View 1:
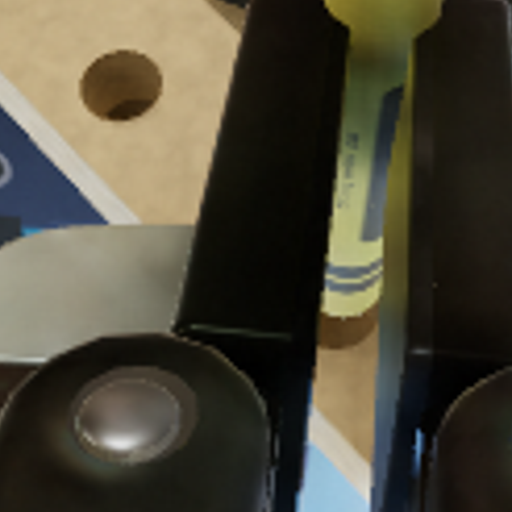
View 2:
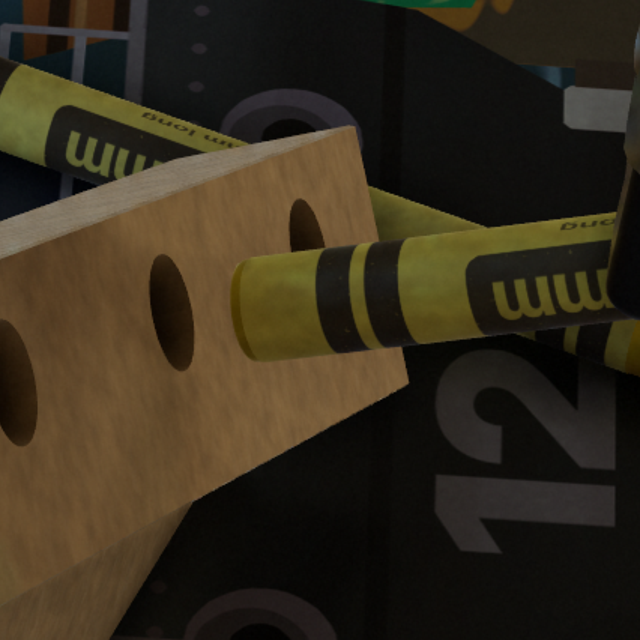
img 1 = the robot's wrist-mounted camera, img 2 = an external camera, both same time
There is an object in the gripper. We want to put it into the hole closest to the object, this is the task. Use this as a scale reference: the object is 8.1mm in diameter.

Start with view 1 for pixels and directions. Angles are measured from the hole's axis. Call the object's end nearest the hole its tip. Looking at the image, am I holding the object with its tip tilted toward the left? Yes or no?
Yes

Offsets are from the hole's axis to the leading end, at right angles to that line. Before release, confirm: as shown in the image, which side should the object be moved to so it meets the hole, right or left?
Left
